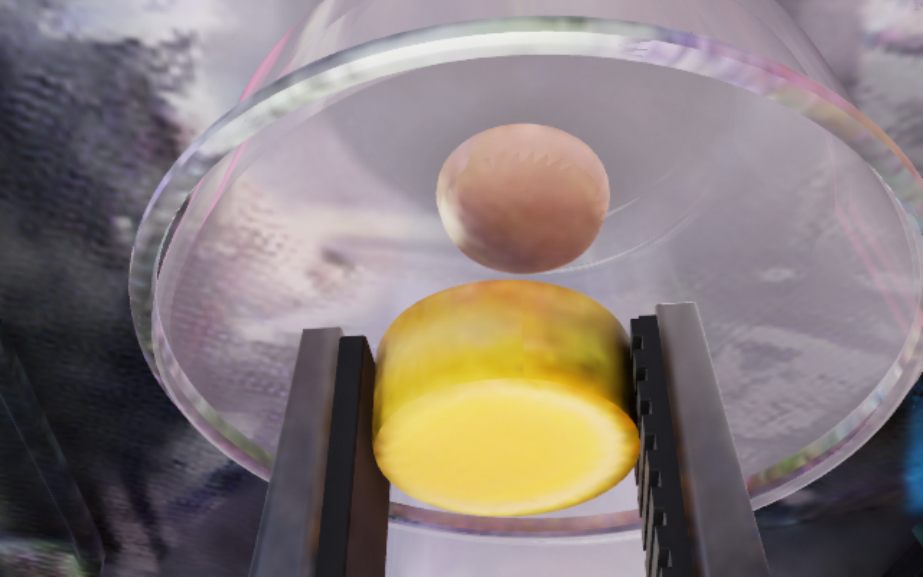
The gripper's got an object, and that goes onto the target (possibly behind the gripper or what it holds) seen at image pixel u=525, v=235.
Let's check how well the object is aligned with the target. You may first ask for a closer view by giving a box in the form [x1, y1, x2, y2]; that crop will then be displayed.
[260, 100, 680, 520]
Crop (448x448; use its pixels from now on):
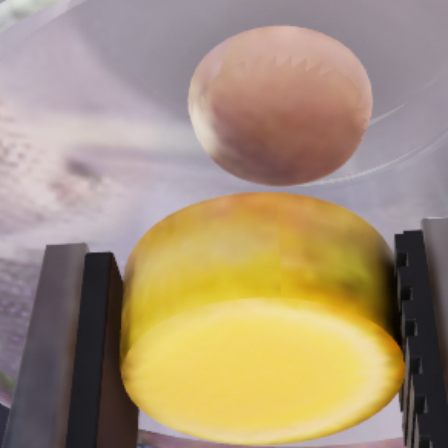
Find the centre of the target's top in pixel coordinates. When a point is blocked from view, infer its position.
(282,144)
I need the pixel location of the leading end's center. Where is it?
(259,275)
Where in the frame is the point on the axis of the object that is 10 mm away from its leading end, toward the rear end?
(259,347)
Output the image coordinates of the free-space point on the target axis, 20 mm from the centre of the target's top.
(285,270)
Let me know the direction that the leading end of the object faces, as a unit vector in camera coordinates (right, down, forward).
[0.03, -0.76, 0.65]
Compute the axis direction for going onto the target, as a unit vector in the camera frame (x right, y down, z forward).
[0.03, -0.76, 0.65]
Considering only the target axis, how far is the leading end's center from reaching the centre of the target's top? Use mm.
19.2 mm
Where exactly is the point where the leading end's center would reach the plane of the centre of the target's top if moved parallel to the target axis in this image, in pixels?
(259,156)
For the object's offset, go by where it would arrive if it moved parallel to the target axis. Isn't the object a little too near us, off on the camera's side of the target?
No
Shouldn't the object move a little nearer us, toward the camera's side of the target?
Yes
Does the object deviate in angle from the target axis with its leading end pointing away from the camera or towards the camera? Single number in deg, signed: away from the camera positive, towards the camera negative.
0
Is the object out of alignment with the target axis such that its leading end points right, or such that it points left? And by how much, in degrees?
0 deg
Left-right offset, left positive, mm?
2.9 mm
